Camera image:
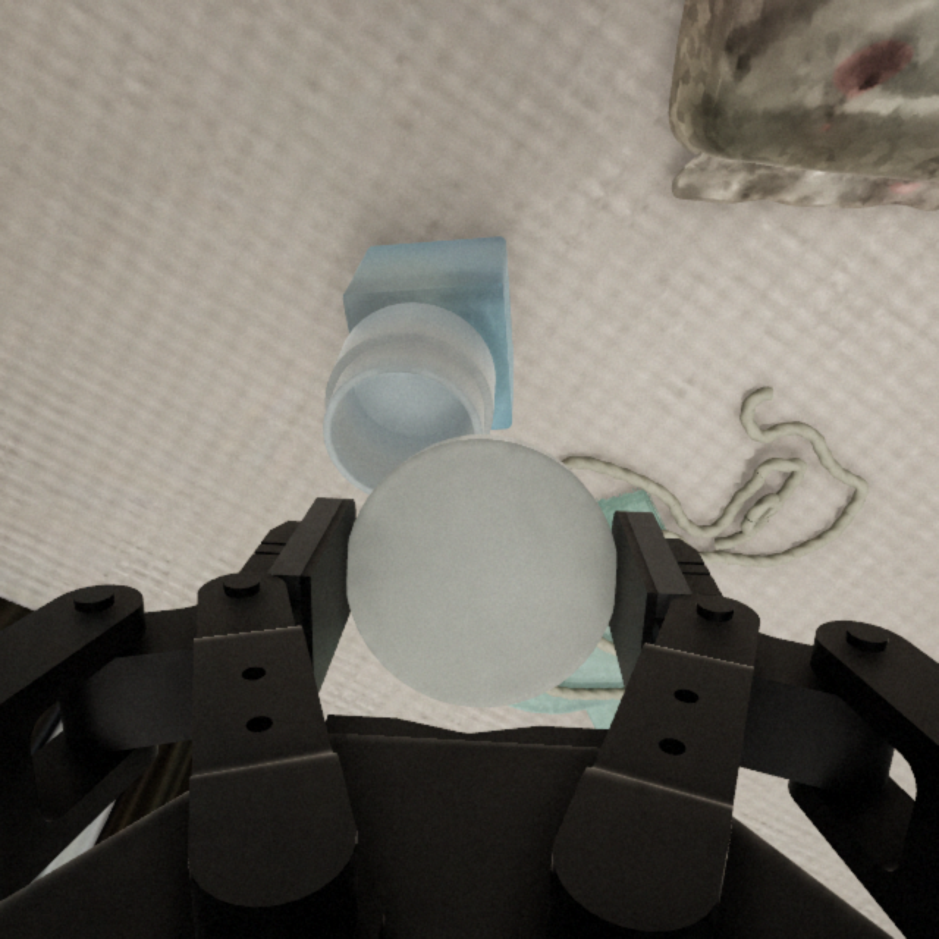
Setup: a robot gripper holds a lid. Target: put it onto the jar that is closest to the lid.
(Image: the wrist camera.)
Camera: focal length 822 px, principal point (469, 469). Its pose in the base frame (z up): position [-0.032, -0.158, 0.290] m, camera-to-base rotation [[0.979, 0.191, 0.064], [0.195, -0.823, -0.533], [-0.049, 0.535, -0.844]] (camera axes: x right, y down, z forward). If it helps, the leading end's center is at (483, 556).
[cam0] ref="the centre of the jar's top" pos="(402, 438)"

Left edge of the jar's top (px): (321, 426)
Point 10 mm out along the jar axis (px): (398, 457)
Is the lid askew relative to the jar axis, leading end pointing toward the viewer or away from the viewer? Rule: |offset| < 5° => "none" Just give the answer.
Away
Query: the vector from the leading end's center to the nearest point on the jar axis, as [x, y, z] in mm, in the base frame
[-22.3, -15.8, 0.0]
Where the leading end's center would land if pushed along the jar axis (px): (491, 405)
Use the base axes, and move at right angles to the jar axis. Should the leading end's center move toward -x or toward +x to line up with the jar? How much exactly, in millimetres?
-x, 22 mm
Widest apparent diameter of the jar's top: 163 px
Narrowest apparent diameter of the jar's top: 136 px
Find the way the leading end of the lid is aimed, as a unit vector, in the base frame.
[0.09, -0.44, -0.89]
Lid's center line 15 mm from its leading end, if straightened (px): (480, 606)
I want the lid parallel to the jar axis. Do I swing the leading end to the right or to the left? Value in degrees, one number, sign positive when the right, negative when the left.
-4
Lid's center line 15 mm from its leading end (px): (480, 572)
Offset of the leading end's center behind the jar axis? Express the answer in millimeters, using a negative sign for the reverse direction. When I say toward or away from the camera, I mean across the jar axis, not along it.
-15
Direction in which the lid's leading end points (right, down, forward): [0.05, -0.09, 0.99]
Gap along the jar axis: 66 mm
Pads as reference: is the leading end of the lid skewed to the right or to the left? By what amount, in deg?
Right, 1°
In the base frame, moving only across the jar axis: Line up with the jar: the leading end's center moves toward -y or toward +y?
-y
